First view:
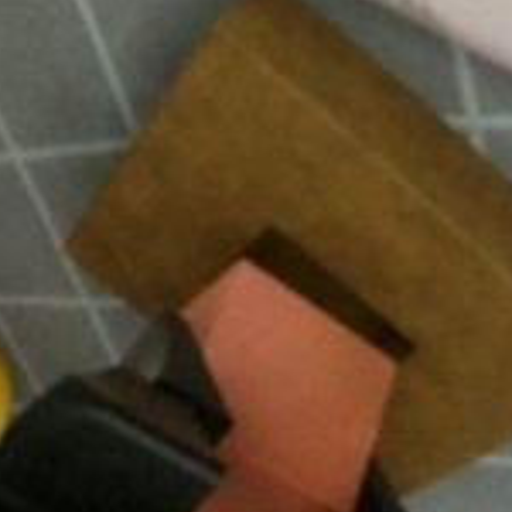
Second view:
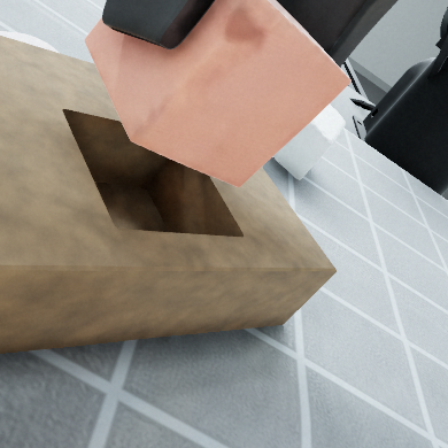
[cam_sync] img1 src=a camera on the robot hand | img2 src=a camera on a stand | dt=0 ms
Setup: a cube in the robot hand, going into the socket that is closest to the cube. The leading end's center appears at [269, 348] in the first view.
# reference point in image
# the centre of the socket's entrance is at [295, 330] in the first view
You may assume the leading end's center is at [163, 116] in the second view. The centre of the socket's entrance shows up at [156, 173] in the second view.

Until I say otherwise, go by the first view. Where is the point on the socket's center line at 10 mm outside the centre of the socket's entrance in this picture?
[276, 362]
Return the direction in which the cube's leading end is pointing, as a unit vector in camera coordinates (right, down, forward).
[0.29, -0.79, 0.54]
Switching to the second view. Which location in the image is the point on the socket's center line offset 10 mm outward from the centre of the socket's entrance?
[178, 142]
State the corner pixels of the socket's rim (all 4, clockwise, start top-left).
[60, 107], [183, 135], [248, 237], [115, 228]
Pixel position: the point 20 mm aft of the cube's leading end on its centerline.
[222, 52]
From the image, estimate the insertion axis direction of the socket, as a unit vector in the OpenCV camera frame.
[-0.55, 0.72, 0.42]
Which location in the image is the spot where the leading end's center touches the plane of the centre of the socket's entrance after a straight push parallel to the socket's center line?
[135, 157]
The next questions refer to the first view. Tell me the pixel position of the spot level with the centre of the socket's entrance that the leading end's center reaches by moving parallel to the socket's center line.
[293, 307]
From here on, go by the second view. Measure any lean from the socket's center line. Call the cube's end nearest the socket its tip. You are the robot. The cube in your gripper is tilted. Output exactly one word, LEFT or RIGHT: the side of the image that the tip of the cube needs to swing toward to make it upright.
RIGHT
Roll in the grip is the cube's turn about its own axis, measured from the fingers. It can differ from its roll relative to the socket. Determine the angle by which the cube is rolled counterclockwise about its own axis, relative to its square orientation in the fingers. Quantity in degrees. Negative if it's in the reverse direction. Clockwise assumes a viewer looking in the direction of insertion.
-1.1
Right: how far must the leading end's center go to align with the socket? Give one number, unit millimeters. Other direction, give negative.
6.1
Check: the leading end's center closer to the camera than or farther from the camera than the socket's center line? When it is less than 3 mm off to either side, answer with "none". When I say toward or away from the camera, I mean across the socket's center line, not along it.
none
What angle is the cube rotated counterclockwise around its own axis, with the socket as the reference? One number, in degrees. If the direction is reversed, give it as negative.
-2.8
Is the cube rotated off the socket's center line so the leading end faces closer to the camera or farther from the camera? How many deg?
6.1 deg closer
